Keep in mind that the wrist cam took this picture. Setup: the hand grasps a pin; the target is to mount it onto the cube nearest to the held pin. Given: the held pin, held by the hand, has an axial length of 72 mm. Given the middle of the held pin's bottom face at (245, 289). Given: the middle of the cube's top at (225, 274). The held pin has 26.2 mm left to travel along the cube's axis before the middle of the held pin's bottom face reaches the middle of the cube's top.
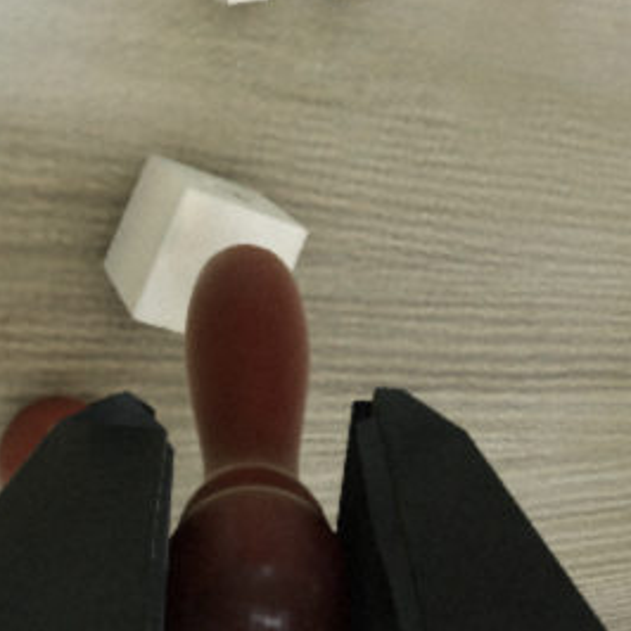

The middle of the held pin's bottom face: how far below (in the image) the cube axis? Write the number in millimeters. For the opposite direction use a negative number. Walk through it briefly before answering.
Leading end at (245, 289), cube at (225, 274)
Gap along the axis ≈ 26.2 mm
Pushed straight on, it lands at (195, 236)
Its miss has a component of 42.5 px up in the image
Scale that way ≈ 4.75 px/mm
Offset = 42.5 / 4.75 = 8.9 mm
Answer: -8.9
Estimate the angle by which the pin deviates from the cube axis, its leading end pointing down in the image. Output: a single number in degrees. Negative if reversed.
-1
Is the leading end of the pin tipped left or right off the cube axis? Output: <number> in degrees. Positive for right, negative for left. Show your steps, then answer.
Leading end at (245, 289)
50 mm back along its center line: (251, 489)
If it were straight, that would be at (412, 467)
The difference has a component of 150.6 px left
At about 8.24 px/mm, that's 150.6 / 8.24 = 18.3 mm
Its rear end leans asin(18.3 / 50) = 21° that way, so its leading end points right
Answer: 21
